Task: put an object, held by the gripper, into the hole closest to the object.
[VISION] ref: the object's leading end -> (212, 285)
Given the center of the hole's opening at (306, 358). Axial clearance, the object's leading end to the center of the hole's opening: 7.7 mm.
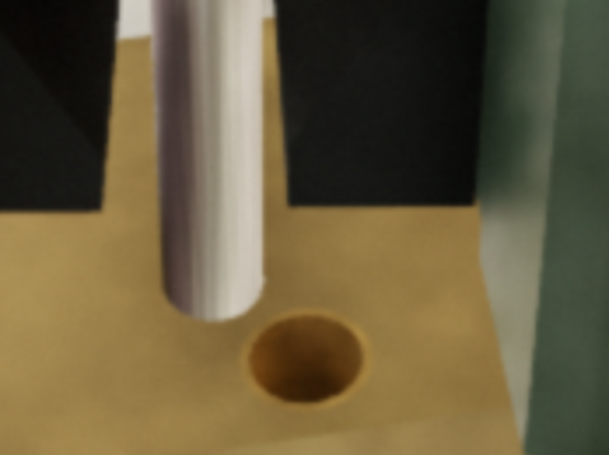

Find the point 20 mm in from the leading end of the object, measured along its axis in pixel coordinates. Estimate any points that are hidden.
(207, 87)
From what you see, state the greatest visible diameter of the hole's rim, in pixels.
115 px
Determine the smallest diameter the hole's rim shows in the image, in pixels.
88 px
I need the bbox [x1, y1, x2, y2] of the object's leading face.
[161, 249, 263, 324]
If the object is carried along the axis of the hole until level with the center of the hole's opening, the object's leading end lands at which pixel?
(222, 355)
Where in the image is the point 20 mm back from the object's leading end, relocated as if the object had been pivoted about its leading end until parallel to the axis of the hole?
(182, 87)
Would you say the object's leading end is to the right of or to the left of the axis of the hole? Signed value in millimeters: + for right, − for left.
-7
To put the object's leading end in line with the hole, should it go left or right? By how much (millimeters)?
right, 7 mm
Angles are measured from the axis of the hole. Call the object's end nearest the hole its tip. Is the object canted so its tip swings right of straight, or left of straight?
Left
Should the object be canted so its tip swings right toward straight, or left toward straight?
Right
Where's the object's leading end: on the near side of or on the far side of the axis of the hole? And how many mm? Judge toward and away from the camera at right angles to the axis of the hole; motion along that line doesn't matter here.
far side, 1 mm
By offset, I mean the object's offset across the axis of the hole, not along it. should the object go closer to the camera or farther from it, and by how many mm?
closer to the camera, 1 mm
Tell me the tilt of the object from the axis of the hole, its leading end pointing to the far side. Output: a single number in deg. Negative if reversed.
1
